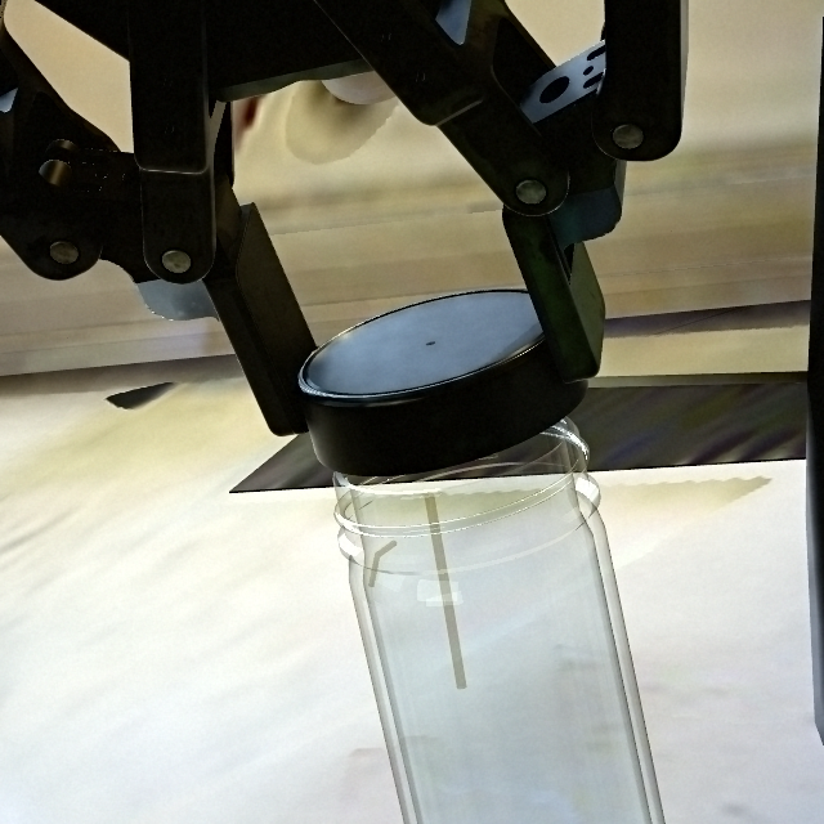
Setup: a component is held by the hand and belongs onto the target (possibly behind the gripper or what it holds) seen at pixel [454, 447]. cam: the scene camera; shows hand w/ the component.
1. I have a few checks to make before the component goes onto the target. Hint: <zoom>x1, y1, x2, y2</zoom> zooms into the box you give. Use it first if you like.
<zoom>230, 210, 690, 670</zoom>
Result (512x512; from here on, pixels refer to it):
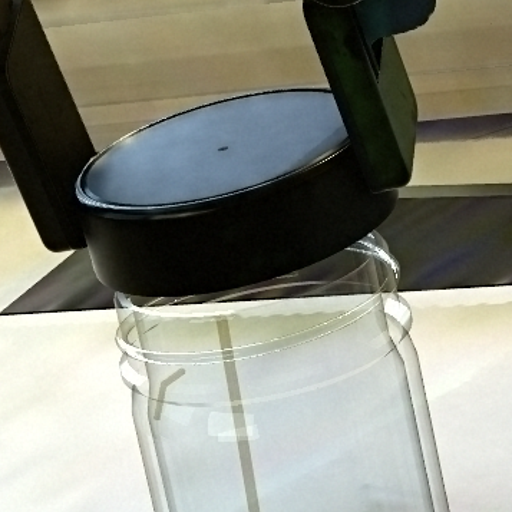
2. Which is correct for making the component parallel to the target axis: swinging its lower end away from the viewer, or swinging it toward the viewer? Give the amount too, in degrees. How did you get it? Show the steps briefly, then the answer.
If it were straight, the component would be seen about 72° from end-on
It's seen about 70° from end-on
Its back end leans 72 - 70 = 2° toward the viewer, so its lower end points away from the viewer
Final answer: 2° toward
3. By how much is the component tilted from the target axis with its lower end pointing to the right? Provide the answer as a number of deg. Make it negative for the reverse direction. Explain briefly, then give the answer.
Lower end at (246, 229)
10 mm back along its center line: (230, 172)
If it were straight, that would be at (234, 170)
The difference has a component of 4.4 px to the left
At about 6.34 px/mm, that's 4.4 / 6.34 = 0.7 mm
Its back end leans asin(0.7 / 10) = 4° that way, so its lower end points to the right
Final answer: +4
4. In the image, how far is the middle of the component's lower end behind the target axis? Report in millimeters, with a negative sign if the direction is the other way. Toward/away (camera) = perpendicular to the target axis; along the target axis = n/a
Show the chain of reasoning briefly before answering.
Lower end at (246, 229), target at (249, 265)
Gap along the axis ≈ 5.8 mm
Pushed straight on, it lands at (253, 264)
Its miss has a component of 0.3 px away from the viewer
Scale that way ≈ 1.96 px/mm
Offset = 0.3 / 1.96 = 0.2 mm
Final answer: +0.2
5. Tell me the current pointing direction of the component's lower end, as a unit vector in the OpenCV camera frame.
[0.26, 0.91, 0.33]
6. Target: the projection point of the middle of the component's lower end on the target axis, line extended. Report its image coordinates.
(242, 230)
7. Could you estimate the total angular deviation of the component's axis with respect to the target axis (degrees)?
5
